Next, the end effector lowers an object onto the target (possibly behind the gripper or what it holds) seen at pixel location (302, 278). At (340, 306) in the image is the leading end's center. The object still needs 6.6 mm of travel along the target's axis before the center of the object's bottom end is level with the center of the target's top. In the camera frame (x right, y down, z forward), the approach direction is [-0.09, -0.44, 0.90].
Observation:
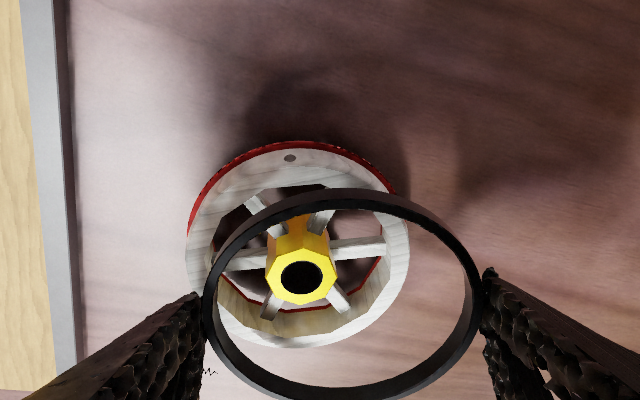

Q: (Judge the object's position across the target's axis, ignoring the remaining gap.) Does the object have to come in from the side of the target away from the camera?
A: Yes

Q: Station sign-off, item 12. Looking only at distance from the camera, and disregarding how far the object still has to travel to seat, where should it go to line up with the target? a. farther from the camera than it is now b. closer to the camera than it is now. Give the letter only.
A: b

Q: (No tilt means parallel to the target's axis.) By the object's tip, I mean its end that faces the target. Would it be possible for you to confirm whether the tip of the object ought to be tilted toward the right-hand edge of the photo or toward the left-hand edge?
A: It ought to be tilted toward the left-hand edge.

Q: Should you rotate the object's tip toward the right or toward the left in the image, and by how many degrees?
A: Toward the left, 4.7°
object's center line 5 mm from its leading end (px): (342, 320)
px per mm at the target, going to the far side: 2.9
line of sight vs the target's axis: 38.2°
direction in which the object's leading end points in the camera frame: [-0.01, -0.46, 0.89]
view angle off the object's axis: 43.7°
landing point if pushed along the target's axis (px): (337, 290)
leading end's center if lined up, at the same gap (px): (303, 294)
